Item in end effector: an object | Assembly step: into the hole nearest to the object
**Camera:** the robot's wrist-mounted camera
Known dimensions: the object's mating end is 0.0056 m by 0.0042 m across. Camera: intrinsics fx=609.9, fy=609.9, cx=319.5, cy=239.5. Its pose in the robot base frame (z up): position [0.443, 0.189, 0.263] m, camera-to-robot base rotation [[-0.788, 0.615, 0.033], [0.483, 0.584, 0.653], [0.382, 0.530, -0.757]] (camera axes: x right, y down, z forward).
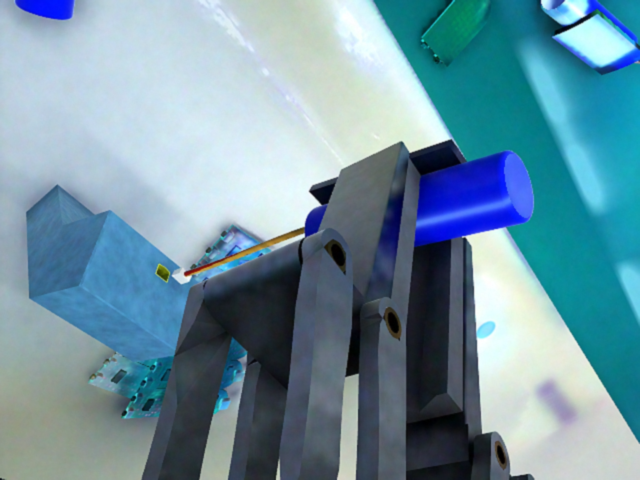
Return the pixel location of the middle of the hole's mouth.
(163, 272)
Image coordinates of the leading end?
(177, 276)
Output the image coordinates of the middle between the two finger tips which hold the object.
(407, 214)
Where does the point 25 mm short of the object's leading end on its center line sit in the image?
(217, 266)
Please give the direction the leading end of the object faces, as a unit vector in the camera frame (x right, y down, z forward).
[-0.75, 0.19, 0.63]
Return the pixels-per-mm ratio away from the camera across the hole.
1.7
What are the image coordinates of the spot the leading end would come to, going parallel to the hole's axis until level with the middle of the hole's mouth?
(167, 279)
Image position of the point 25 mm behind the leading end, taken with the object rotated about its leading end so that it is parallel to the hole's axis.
(226, 265)
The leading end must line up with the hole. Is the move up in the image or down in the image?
Up
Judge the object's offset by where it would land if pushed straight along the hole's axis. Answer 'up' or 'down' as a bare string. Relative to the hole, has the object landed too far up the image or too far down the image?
down
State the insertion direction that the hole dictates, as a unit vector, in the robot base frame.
[0.83, 0.00, -0.56]
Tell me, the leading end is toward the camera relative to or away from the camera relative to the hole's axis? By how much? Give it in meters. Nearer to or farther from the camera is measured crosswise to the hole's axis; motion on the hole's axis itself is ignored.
0.0017 m away
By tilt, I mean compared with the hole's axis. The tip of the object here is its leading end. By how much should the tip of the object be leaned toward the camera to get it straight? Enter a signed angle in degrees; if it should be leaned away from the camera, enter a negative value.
12°
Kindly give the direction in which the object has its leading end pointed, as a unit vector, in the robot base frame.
[0.73, 0.16, -0.66]
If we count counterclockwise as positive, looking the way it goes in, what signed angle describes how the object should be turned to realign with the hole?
10°
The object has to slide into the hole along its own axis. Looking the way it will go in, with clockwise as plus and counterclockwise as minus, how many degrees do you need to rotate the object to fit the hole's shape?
-10°
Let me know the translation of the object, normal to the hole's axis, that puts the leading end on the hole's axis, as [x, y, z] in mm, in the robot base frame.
[-0.6, -3.4, -0.9]
